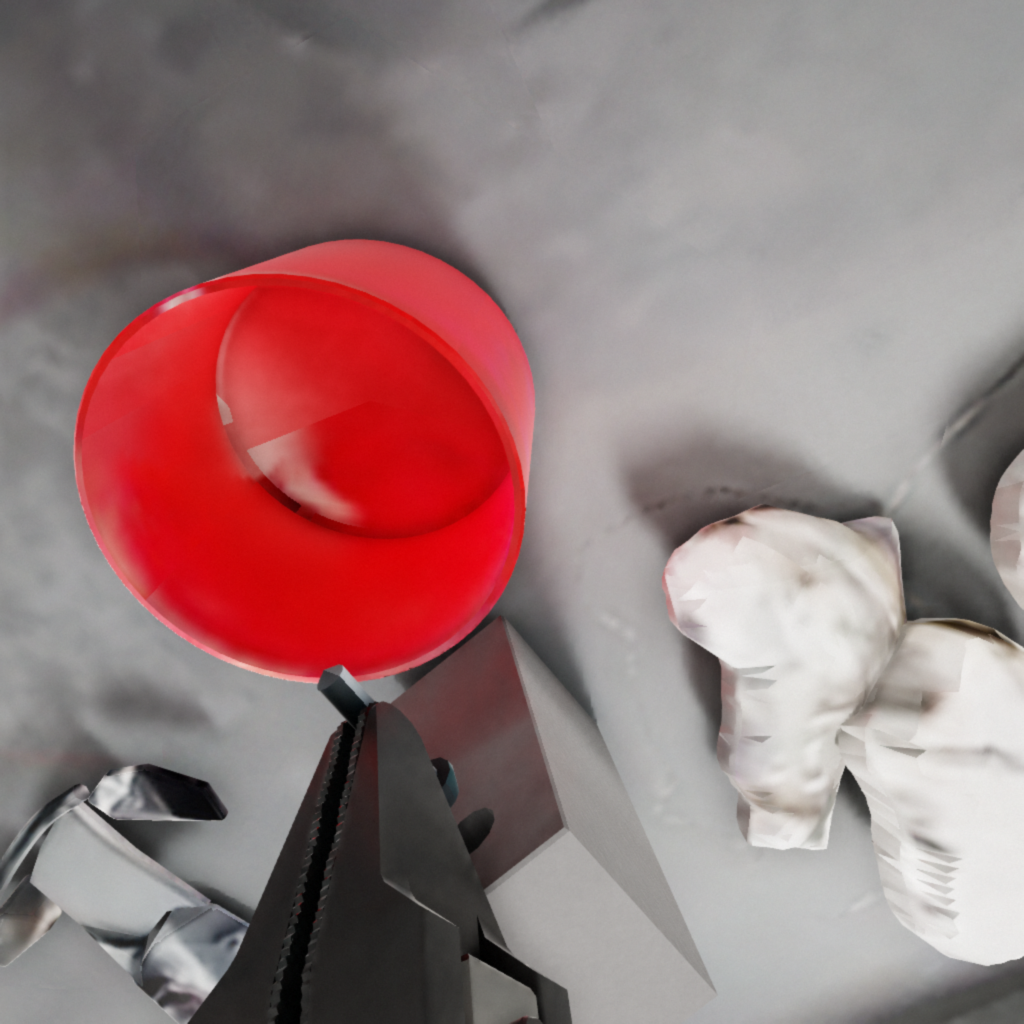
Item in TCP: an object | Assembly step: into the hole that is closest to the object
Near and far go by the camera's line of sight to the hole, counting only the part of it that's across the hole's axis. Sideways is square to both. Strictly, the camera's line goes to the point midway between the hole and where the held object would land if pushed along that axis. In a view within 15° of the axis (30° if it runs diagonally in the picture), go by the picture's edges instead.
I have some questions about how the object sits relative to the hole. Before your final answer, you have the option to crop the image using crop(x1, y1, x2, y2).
crop(260, 630, 580, 950)
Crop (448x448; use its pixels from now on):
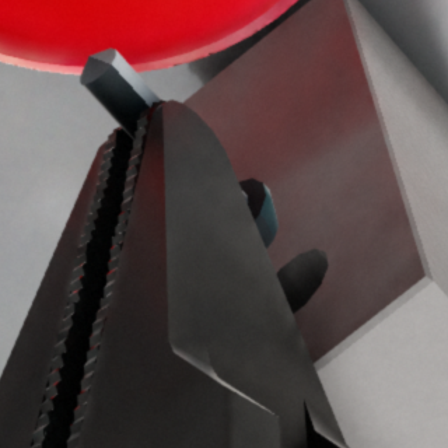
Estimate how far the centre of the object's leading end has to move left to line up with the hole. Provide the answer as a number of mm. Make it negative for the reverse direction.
0.4
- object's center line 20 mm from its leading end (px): (109, 77)
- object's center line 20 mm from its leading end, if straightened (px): (102, 75)
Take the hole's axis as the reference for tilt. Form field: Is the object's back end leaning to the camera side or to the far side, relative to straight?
The back end leans 5° to the camera side.
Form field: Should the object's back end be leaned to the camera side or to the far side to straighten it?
The back end should be leaned 5° to the far side.
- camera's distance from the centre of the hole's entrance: 12.6 cm
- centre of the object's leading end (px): (257, 241)
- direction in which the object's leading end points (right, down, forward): [0.58, 0.75, 0.31]
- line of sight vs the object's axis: 62°
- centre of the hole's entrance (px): (292, 286)
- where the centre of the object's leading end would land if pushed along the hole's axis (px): (296, 283)
